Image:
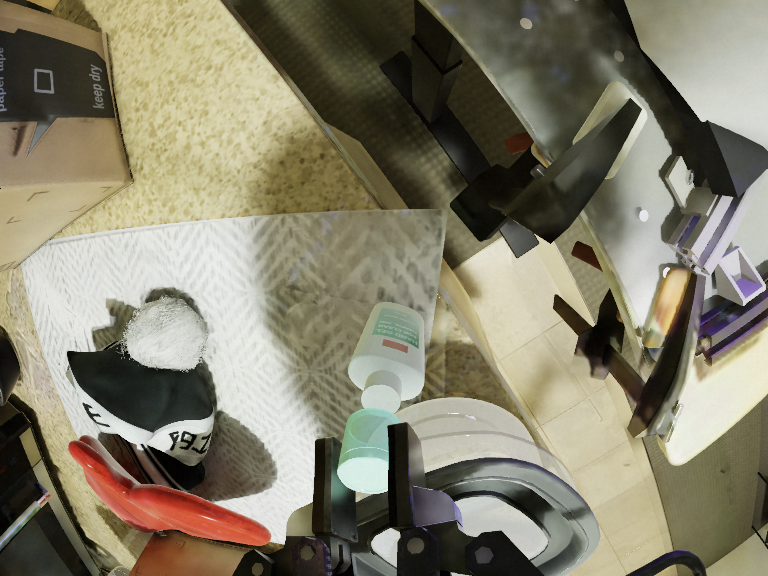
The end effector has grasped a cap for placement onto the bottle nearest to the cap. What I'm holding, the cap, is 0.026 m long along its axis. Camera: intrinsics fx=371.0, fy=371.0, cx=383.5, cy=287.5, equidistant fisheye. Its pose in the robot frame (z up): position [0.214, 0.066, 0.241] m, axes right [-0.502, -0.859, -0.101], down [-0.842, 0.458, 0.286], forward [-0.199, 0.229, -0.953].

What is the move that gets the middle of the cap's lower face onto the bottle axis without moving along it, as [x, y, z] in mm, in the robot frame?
[-0.3, -0.4, 0.0]
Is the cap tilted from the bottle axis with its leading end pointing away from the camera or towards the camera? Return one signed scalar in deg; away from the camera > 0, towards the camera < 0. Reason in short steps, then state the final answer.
If it were straight, the cap would be seen about 39° from end-on
It's seen about 46° from end-on
Its tail end leans 46 - 39 = 7° away from the camera, so its leading end points towards the camera
Final answer: -7
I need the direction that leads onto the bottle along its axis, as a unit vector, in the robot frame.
[0.00, 0.00, -1.00]
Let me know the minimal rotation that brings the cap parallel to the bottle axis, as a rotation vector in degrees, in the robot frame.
[1, 8, 0]
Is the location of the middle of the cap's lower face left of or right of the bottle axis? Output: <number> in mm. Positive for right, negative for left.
-0.5
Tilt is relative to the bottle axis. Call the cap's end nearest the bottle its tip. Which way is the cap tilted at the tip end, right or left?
Left
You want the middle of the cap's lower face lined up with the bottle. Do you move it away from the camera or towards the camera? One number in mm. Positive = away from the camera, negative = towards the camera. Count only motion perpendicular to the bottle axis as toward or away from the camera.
0.0
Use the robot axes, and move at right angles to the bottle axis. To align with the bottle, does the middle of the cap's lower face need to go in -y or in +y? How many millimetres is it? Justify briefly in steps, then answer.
Move right ≈ 0.5 mm, along [-0.64, -0.77, 0.00]
Move away from the camera ≈ 0.0 mm, along [-0.77, 0.64, 0.00]
y: 0.5 × -0.77 + 0.0 × 0.64 = -0.4 mm
Final answer: -y, 0.4 mm
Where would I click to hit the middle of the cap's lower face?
(374, 427)
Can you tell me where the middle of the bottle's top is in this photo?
(380, 401)
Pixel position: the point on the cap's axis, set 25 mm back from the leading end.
(369, 476)
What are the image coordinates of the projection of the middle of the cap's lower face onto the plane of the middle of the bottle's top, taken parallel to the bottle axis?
(379, 400)
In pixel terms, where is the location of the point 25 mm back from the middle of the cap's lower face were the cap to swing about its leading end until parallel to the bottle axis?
(365, 470)
